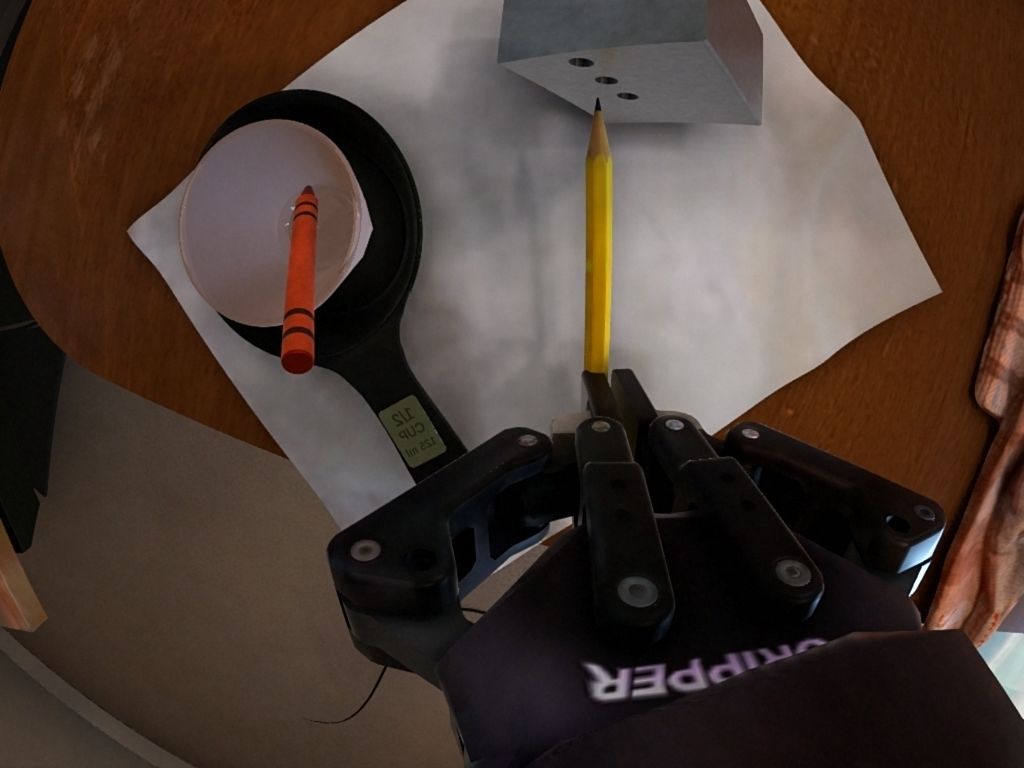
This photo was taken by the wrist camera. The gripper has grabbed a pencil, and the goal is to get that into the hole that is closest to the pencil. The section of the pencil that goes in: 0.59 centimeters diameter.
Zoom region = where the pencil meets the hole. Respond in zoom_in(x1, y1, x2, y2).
zoom_in(530, 60, 680, 210)
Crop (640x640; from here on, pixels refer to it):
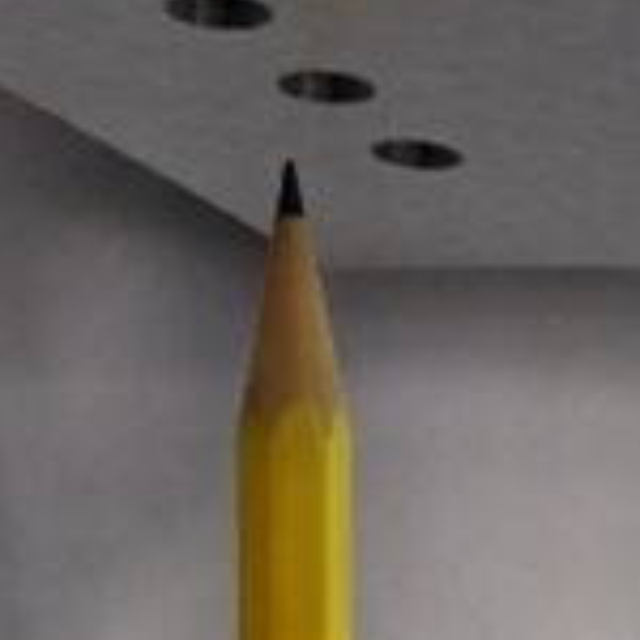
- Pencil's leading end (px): (289, 158)
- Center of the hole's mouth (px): (326, 87)
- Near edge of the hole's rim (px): (327, 70)
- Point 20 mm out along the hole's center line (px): (304, 362)
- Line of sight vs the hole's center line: 70 deg
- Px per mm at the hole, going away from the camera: 4.8
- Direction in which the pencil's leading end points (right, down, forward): [-0.02, -0.94, -0.35]
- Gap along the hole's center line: 4.6 mm
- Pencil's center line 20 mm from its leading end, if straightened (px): (266, 433)
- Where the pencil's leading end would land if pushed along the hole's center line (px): (293, 98)
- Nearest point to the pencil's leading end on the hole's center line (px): (321, 149)
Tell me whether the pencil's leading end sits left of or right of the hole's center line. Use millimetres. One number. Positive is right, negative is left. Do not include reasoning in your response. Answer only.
-2.1
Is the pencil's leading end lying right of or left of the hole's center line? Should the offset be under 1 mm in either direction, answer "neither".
Left
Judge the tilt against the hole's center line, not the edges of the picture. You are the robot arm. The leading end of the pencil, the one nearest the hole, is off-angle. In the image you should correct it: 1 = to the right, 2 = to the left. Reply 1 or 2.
1
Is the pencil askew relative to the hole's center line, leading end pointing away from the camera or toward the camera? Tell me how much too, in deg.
Toward, 7 deg
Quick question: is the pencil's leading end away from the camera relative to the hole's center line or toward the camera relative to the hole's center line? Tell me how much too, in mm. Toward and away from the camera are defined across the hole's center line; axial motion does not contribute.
Away, 2.9 mm
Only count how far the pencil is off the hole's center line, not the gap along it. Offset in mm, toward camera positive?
-2.9 mm
